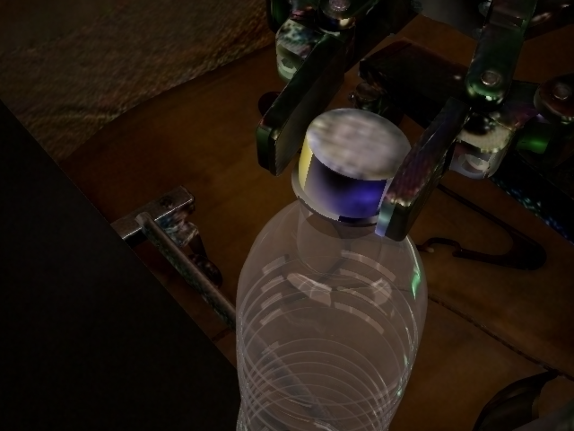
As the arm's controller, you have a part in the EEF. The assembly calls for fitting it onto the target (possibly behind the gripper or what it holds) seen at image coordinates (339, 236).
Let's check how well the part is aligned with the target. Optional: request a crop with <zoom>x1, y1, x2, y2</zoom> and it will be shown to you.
<zoom>240, 100, 480, 340</zoom>
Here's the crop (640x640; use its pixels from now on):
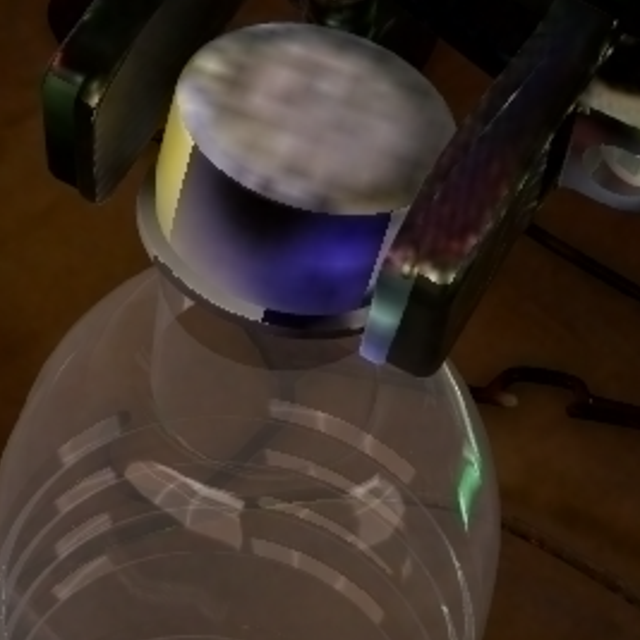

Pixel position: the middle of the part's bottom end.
[282, 235]

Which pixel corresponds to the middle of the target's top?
[264, 364]

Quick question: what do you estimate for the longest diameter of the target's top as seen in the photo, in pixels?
328 px

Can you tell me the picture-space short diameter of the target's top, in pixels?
259 px

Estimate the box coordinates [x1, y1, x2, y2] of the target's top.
[100, 241, 427, 500]

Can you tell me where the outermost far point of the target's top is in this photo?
[283, 239]

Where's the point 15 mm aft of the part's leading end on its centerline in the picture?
[315, 131]

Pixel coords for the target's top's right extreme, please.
[429, 389]

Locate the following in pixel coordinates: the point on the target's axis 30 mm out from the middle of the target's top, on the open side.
[291, 189]

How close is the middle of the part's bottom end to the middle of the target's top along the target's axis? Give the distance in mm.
18 mm

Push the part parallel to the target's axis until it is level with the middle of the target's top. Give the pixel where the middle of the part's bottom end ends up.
[267, 337]

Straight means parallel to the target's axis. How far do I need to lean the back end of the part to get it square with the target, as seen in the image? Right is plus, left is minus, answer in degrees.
-7°

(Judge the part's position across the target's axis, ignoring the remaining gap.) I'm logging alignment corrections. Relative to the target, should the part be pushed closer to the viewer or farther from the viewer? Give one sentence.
It should be pushed closer to the viewer.

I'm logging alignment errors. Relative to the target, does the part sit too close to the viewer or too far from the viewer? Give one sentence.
It sits too far from the viewer.

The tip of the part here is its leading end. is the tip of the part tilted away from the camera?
no
